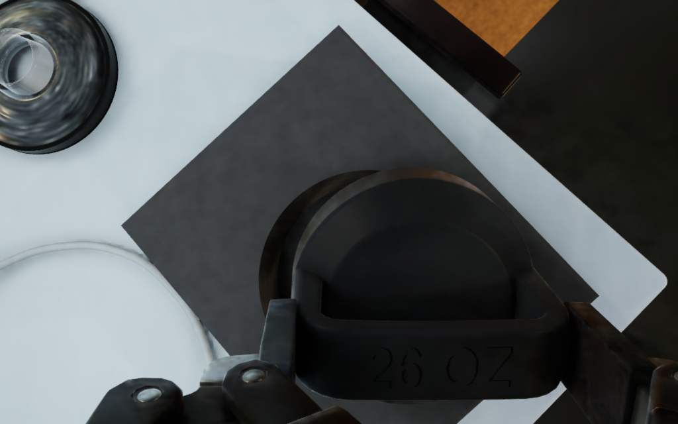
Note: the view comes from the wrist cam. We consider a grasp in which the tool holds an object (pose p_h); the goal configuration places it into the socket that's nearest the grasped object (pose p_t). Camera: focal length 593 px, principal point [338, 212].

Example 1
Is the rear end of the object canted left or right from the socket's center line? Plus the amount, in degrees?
8° right
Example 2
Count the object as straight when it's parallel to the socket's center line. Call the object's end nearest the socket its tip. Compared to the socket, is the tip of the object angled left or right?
Left.
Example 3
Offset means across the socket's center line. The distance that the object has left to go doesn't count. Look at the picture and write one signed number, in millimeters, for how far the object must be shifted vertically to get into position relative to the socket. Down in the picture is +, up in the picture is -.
+0.8 mm
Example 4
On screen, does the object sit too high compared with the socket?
Yes
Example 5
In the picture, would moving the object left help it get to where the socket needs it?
Yes
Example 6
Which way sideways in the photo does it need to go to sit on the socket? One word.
left
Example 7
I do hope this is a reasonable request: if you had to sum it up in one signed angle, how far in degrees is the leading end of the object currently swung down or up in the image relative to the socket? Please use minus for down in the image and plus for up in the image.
+21°
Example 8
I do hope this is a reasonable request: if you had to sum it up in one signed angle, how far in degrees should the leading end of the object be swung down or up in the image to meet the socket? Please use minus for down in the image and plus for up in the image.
-21°
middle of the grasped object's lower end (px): [406, 278]
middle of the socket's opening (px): [367, 279]
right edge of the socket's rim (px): [480, 280]
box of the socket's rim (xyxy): [259, 170, 479, 391]
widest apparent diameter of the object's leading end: 228 px
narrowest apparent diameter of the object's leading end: 209 px
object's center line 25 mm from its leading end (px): [419, 311]
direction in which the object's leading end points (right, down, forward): [-0.04, -0.28, 0.96]
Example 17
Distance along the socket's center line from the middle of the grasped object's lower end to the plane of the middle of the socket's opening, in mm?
Unclear from nearly end-on: about 6 to 29 mm. A side view would help.
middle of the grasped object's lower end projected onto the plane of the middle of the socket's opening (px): [406, 277]
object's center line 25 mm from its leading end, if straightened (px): [407, 281]
